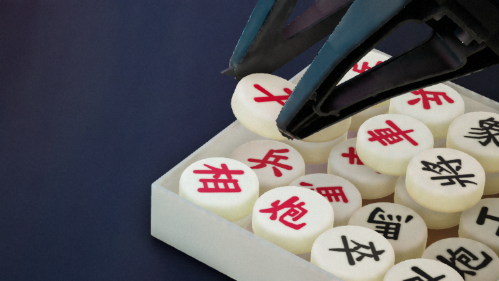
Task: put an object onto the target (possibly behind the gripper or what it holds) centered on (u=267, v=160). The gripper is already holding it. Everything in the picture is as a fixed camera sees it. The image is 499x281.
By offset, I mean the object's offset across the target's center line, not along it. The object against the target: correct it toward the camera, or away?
toward the camera
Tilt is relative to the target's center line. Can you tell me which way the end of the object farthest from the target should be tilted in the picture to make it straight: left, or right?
Left
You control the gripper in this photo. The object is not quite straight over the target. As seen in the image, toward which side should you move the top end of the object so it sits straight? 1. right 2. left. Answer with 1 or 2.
2
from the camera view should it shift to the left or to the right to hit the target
to the right
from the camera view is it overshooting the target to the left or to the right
to the left
